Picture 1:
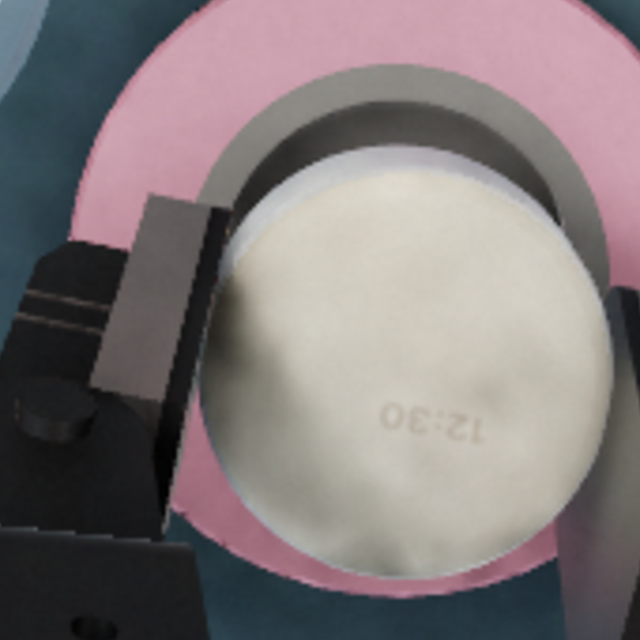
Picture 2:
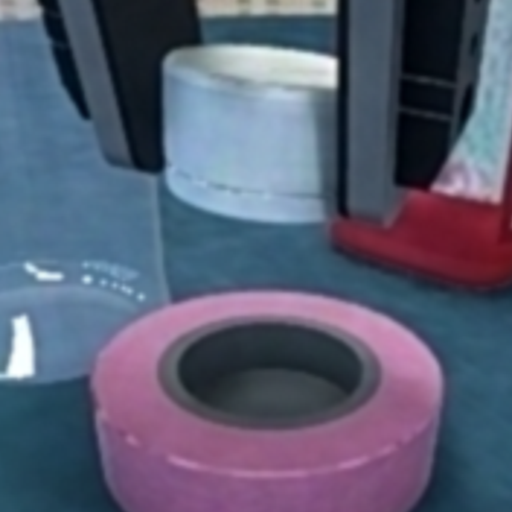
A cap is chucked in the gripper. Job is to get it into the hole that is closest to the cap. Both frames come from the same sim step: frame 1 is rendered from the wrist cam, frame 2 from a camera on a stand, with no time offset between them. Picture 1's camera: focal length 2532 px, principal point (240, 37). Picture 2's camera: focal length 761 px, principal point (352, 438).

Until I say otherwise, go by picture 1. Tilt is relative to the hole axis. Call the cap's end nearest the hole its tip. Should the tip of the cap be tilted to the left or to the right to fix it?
The tip should be tilted to the right.

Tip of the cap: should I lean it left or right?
Right.

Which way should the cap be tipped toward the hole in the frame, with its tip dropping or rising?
rising

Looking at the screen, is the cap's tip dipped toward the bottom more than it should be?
Yes
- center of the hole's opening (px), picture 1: (395, 276)
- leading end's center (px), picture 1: (396, 336)
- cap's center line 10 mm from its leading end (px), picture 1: (403, 357)
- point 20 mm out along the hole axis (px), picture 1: (397, 316)
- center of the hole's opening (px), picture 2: (271, 365)
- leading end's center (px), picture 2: (271, 189)
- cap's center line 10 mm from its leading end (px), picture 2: (274, 121)
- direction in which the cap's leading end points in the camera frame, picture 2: [-0.11, 0.82, 0.56]
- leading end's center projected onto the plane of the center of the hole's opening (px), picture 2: (271, 364)
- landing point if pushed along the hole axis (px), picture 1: (393, 271)
